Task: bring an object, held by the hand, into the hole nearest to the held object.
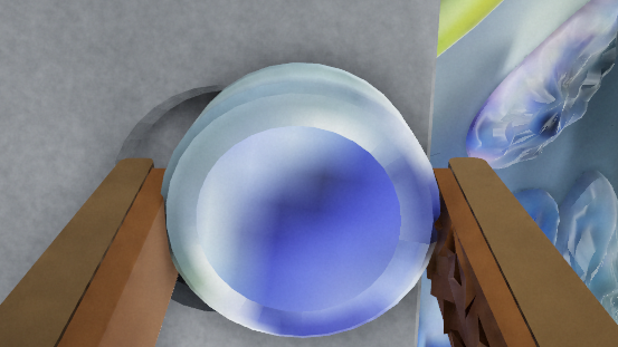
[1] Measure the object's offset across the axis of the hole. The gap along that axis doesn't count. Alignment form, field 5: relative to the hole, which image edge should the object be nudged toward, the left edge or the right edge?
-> Left edge
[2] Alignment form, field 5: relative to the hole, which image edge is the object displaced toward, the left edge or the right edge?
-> Right edge
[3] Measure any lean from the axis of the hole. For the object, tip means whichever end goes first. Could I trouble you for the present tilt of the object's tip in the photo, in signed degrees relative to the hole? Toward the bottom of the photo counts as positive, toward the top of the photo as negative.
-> -17°
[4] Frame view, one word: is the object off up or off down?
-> up
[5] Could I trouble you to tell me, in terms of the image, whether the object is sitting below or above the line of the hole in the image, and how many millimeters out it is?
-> Above, 3 mm
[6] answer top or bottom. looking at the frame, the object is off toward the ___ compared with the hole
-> top
